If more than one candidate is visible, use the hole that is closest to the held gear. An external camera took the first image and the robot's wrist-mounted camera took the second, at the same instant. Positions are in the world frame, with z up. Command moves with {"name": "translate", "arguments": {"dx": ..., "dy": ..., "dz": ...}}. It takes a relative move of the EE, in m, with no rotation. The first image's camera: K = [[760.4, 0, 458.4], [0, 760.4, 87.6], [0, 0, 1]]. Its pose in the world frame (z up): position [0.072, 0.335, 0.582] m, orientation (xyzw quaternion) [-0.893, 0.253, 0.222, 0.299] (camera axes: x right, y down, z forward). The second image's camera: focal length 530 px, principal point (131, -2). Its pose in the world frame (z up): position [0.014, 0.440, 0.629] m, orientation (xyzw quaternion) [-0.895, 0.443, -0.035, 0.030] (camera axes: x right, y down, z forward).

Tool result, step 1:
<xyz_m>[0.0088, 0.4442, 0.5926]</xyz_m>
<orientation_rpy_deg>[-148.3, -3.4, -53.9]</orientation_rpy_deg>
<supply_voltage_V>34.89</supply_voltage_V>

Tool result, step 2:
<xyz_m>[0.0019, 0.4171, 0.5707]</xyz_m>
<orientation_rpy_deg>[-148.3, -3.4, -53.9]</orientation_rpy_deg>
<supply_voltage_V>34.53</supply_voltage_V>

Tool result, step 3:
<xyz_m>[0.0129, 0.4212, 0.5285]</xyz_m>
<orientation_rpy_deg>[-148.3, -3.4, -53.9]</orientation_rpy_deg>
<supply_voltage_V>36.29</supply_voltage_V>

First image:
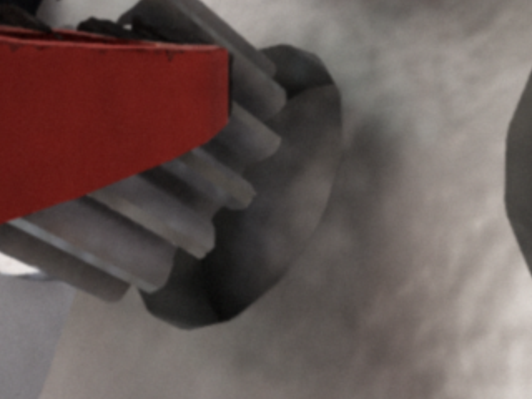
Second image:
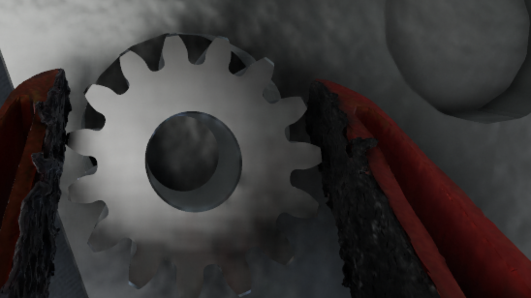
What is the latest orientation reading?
[-148.3, -3.4, -53.9]
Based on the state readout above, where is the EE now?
[0.0129, 0.4212, 0.5285]
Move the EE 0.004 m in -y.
{"name": "translate", "arguments": {"dx": 0.0000, "dy": -0.0040, "dz": 0.0000}}
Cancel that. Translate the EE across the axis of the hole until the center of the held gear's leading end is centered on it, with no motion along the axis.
{"name": "translate", "arguments": {"dx": 0.0027, "dy": -0.0002, "dz": 0.0000}}
